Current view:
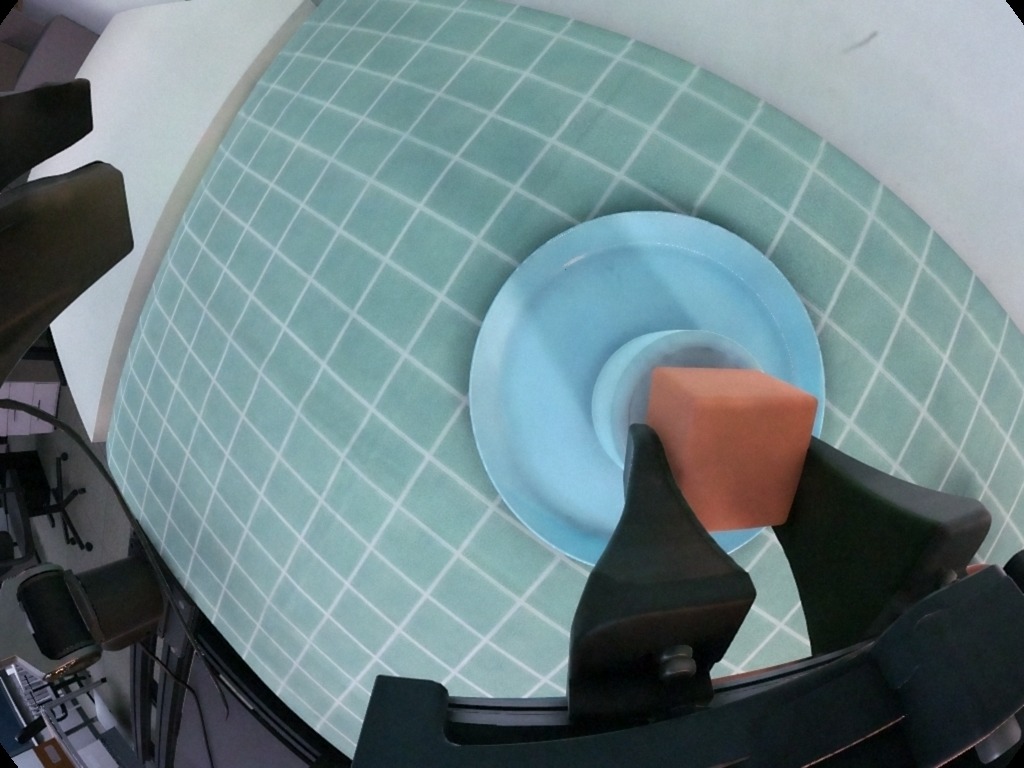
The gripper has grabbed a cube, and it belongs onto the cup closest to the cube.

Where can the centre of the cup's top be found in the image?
[696, 417]
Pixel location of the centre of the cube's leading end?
[700, 425]
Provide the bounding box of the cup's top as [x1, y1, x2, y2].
[612, 331, 774, 501]
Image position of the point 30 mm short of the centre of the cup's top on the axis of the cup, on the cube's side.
[719, 425]
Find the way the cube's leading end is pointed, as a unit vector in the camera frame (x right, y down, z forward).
[0.06, -0.24, 0.97]
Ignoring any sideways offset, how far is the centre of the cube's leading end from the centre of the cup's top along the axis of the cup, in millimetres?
Can't tell exactly from nearly end-on: about 4 to 19 mm. A side view would help.
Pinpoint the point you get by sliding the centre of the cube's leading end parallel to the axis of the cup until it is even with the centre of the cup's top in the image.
[693, 422]
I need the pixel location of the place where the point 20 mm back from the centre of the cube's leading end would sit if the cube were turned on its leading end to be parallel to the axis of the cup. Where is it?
[716, 432]
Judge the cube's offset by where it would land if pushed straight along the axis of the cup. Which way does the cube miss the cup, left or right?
left
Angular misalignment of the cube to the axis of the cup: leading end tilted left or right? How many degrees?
9.0° left
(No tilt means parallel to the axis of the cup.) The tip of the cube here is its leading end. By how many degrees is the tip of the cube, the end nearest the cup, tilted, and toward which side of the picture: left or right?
9.0° to the left
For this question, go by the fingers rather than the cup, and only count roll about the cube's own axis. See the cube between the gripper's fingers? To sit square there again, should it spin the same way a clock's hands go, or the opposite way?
It should spin the opposite way to a clock's hands, by 5.0°.
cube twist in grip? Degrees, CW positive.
+5.0°
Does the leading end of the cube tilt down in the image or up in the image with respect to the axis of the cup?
Up
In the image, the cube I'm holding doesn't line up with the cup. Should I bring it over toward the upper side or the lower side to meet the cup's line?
upper
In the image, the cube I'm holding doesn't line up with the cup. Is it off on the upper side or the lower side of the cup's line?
lower
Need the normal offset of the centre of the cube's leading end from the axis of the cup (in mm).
2
